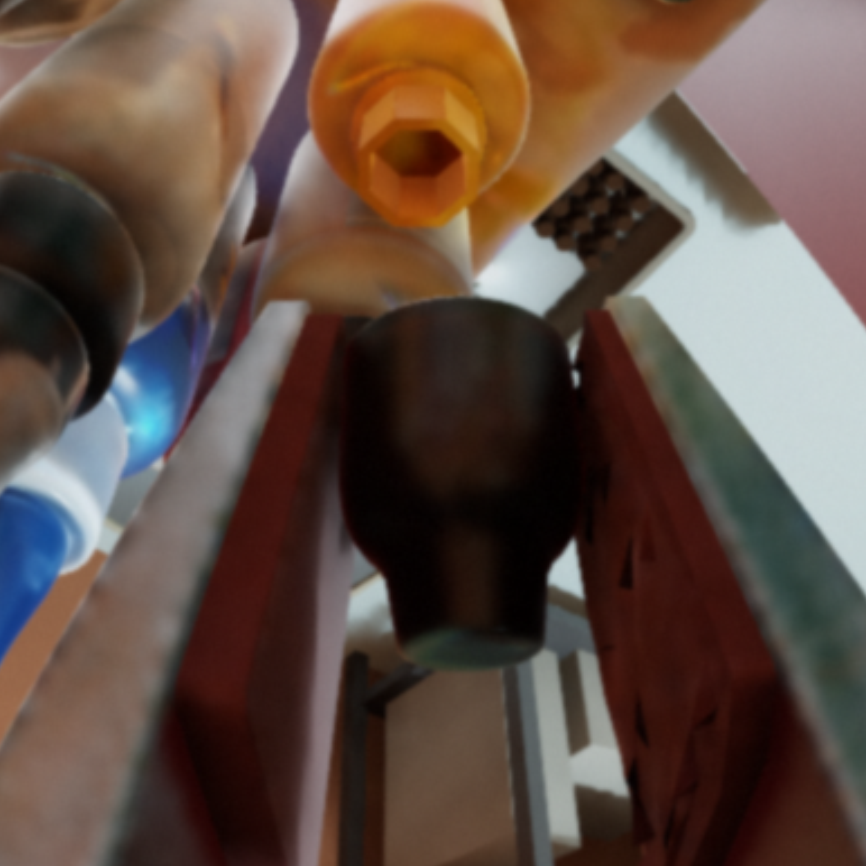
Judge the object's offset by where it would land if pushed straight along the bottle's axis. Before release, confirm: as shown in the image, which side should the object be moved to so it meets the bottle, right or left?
Left

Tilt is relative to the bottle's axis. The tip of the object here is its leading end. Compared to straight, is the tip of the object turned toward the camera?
Yes

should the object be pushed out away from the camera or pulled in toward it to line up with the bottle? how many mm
pulled in toward the camera, 1.4 mm

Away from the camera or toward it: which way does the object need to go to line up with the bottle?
toward
